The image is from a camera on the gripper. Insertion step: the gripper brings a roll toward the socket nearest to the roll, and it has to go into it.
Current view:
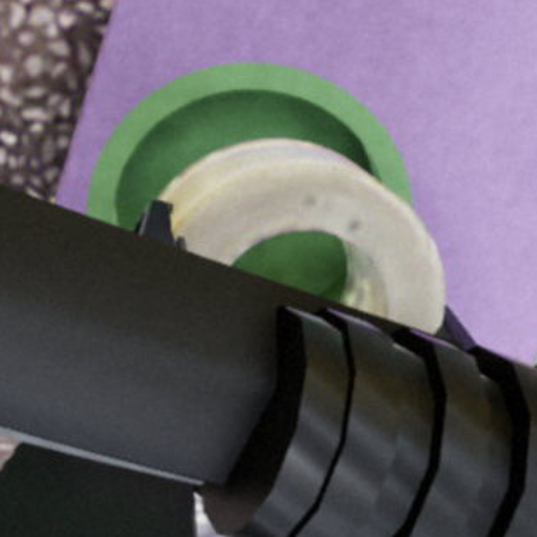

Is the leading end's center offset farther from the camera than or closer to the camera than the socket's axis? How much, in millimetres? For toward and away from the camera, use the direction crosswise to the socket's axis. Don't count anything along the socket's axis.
Farther, 3.2 mm
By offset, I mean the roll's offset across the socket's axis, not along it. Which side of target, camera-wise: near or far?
Far.
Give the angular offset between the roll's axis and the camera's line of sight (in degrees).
24°
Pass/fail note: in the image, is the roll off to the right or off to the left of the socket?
Off to the right
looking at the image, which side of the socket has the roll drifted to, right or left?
right
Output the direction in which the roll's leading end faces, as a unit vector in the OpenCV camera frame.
[-0.30, -0.25, 0.92]
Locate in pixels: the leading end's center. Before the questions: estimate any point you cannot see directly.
x=270, y=273
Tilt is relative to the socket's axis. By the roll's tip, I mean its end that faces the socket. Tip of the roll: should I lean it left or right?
Right.
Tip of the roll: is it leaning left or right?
Left.
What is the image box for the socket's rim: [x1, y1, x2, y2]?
[112, 89, 386, 346]
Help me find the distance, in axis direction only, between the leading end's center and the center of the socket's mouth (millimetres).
13.8 mm
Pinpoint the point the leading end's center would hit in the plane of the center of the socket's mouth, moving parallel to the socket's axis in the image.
x=261, y=239
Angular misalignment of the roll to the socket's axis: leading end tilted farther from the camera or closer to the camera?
Farther
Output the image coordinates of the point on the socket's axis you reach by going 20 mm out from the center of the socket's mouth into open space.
x=263, y=273
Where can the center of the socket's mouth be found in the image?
x=251, y=223
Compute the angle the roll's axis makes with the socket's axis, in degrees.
8°
